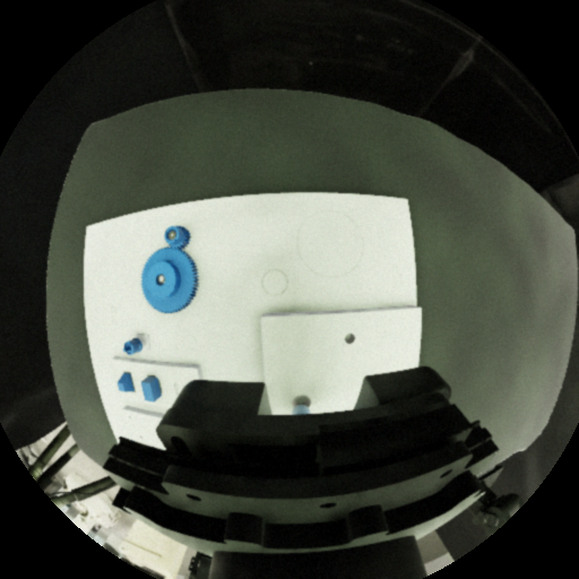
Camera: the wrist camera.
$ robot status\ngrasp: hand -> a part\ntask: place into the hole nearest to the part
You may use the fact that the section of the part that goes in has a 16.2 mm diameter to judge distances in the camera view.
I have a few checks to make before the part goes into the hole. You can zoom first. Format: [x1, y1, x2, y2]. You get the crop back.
[240, 350, 360, 470]
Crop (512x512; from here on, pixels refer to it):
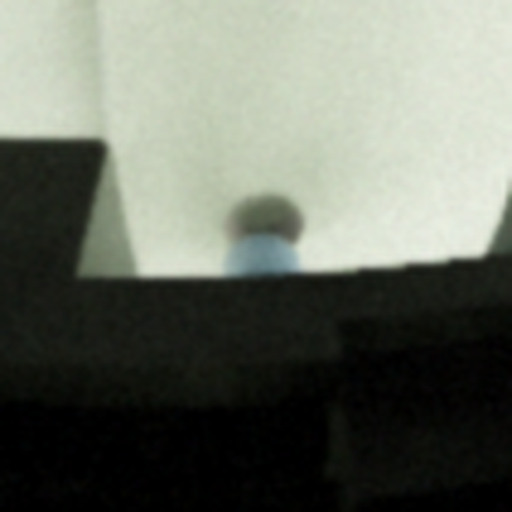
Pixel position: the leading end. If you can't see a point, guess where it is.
(261, 269)
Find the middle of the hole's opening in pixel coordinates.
(264, 226)
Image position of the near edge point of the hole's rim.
(259, 194)
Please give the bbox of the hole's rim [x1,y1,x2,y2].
[224, 193, 303, 258]
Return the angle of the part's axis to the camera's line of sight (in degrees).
17 degrees
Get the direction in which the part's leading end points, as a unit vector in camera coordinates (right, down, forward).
[0.02, 0.26, 0.96]
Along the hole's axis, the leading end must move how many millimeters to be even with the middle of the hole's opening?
14.4 mm
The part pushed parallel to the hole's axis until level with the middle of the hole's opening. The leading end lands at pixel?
(257, 234)
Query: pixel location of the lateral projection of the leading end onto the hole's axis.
(269, 261)
